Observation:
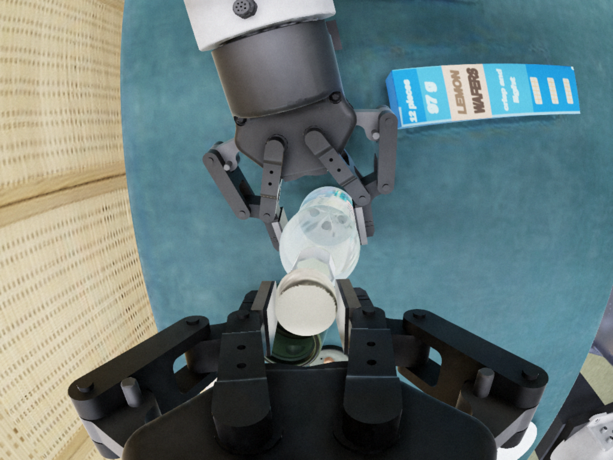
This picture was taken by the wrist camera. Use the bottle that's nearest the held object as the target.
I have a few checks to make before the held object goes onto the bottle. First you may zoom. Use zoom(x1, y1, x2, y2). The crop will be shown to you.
zoom(260, 230, 360, 330)
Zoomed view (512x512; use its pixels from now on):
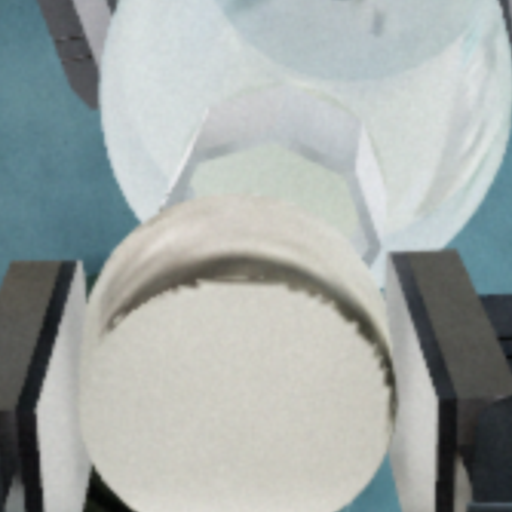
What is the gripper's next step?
Tilt the held object's rear end 8° left and 3° away from the camera, pivoting on its leading end. Move the held object 3.1 mm towards the camera. Then push it straight on.
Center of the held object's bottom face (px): (235, 324)
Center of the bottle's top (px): (266, 236)
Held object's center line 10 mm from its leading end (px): (236, 371)
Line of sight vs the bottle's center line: 26°
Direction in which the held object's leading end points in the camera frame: [-0.02, -0.27, 0.96]
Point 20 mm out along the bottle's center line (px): (244, 320)
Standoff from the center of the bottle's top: 15.8 mm
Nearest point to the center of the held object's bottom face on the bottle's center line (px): (249, 301)
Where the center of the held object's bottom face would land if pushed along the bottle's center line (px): (253, 258)
